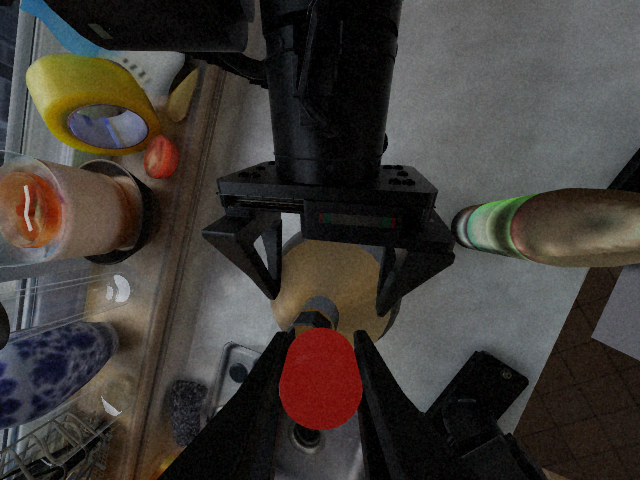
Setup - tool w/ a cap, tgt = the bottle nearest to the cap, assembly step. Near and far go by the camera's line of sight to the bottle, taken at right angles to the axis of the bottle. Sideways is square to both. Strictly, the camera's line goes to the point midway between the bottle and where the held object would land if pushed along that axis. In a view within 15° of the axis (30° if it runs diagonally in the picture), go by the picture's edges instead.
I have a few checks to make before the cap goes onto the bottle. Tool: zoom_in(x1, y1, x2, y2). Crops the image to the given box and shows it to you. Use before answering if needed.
zoom_in(250, 300, 420, 470)
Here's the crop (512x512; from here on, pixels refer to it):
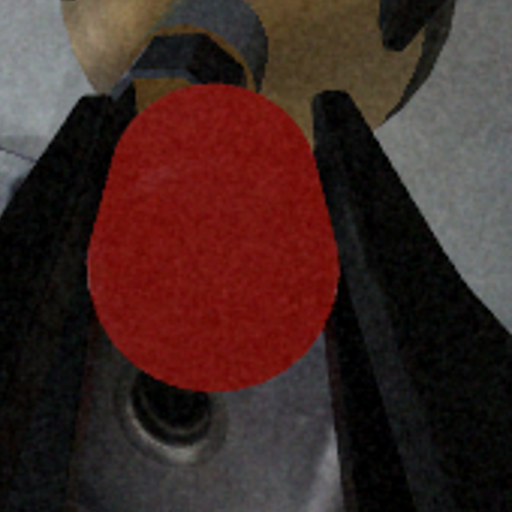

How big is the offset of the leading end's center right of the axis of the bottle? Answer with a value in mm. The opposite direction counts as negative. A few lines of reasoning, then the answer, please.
Leading end at [213, 177], bottle at [166, 138]
Gap along the axis ≈ 11.8 mm
Pushed straight on, it lands at [226, 135]
Its miss has a component of 55.0 px right
Scale that way ≈ 5.8 px/mm
Offset = 55.0 / 5.8 = 9.5 mm
Final answer: +9.5

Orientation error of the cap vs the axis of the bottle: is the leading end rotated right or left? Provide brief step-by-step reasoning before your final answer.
Leading end at [213, 177]
20 mm back along its center line: [212, 279]
If it were straight, that would be at [183, 277]
The difference has a component of 28.3 px right
At about 8.34 px/mm, that's 28.3 / 8.34 = 3.4 mm
Its tail end leans asin(3.4 / 20) = 10° that way, so its leading end points left
Final answer: Left

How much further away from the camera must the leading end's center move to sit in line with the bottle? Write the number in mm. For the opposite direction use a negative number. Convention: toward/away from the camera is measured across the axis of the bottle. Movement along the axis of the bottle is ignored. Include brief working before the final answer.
Leading end at [213, 177], bottle at [166, 138]
Gap along the axis ≈ 11.8 mm
Pushed straight on, it lands at [226, 135]
Its miss has a component of 28.4 px closer to the camera
Scale that way ≈ 5.33 px/mm
Offset = 28.4 / 5.33 = 5.3 mm
Final answer: +5.3
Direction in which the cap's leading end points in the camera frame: [0.01, -0.06, 1.00]
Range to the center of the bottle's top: 12.5 cm
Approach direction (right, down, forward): [0.19, -0.06, 0.98]
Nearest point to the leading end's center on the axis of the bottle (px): [146, 180]
